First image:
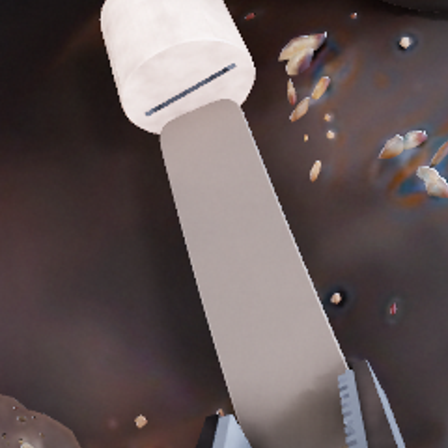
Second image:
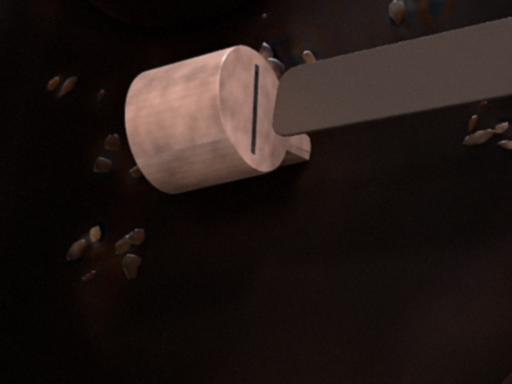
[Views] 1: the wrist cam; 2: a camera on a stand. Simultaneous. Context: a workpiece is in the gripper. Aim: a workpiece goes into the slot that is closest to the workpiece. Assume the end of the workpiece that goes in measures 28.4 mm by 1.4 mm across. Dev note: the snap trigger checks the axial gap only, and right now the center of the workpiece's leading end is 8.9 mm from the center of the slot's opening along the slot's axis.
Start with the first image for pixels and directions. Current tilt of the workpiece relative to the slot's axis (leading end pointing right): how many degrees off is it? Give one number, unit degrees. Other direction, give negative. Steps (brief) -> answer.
Leading end at (195, 109)
50 mm back along its center line: (238, 240)
If it were straight, that would be at (247, 237)
The difference has a component of 9.5 px left
At about 3.62 px/mm, that's 9.5 / 3.62 = 2.6 mm
Its back end leans asin(2.6 / 50) = 3° that way, so its leading end points right
=> 3

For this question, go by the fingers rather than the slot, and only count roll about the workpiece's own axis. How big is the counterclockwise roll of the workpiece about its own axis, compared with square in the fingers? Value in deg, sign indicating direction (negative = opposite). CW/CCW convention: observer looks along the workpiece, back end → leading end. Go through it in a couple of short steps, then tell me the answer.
Across its leading end, its midline runs from (164, 122) to (226, 96)
Square in the fingers, that would run from (164, 123) to (226, 95)
So it's rolled about 1° clockwise
=> -1

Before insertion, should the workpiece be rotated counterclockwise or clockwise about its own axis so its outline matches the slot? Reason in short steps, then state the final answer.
Across its leading end, its midline runs from (164, 122) to (226, 96)
Matched to the slot, that would run from (165, 124) to (225, 94)
So it's rolled about 6° clockwise
=> Counterclockwise

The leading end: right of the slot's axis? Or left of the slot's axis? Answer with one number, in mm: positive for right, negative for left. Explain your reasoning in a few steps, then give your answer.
Leading end at (195, 109), slot at (189, 90)
Gap along the axis ≈ 8.9 mm
Pushed straight in, it lands at (187, 90)
Its miss has a component of 1.8 px left
Scale that way ≈ 3.01 px/mm
Offset = 1.8 / 3.01 = 0.6 mm
=> -0.6
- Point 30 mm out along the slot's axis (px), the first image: (217, 159)
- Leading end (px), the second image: (275, 104)
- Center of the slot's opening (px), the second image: (255, 108)
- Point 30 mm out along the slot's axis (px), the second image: (328, 90)
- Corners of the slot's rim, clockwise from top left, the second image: (255, 70), (258, 73), (255, 147), (251, 145)
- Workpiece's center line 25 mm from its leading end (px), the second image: (336, 91)
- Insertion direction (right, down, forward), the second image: [-0.84, 0.18, 0.51]
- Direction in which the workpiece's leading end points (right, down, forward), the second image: [-0.83, 0.14, 0.54]
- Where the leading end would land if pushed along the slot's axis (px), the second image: (254, 109)
